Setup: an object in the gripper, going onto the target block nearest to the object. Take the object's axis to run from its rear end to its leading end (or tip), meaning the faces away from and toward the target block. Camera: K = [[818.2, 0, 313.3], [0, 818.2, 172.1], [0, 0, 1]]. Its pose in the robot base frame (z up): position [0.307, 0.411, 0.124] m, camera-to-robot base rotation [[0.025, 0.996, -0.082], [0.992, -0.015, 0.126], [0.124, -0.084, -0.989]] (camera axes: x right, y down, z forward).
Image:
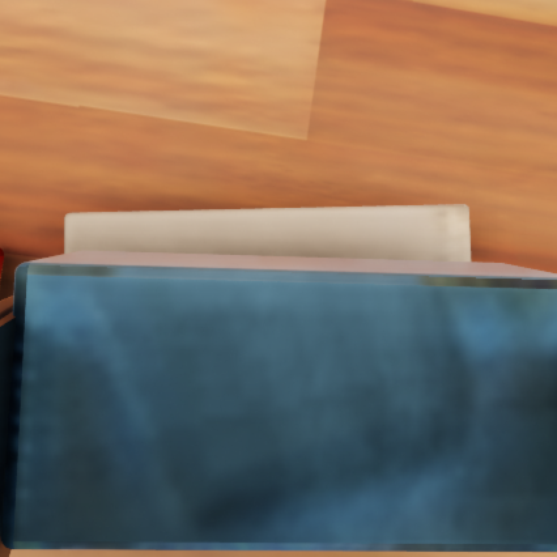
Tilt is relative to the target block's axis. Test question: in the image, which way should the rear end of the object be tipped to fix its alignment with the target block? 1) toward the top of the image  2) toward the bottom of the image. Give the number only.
1

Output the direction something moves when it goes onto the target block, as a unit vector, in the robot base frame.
[0.00, 0.00, -1.00]

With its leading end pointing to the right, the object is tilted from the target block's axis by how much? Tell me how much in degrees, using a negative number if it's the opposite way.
+3

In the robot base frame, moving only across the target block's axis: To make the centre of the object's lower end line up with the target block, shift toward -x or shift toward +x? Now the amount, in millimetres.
7 mm -x

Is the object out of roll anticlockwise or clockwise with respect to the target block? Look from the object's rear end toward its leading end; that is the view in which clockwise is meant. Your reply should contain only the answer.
Clockwise

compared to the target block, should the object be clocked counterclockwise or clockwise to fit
counterclockwise

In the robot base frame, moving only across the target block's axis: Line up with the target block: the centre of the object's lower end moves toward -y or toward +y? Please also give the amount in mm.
1 mm -y

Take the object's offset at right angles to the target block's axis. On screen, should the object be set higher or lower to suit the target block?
higher

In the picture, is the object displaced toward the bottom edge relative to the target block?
Yes

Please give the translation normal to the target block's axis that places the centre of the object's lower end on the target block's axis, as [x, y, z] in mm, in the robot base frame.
[-6.7, -1.4, 0.0]

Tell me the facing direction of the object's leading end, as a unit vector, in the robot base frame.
[-0.03, 0.06, -1.00]

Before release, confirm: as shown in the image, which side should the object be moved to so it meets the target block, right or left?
Left
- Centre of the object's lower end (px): (291, 360)
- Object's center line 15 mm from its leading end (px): (297, 382)
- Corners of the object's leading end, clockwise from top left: (75, 249), (507, 262), (502, 468), (65, 463)
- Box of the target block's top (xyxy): [61, 201, 480, 420]
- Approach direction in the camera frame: [-0.12, 0.08, 0.99]
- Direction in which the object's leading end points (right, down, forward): [-0.07, 0.05, 1.00]

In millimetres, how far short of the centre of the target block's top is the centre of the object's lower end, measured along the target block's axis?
Unclear from nearly end-on: roughly 2 to 15 mm. A side view would help.
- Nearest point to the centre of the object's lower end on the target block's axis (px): (280, 311)
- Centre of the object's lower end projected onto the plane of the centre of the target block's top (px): (286, 352)
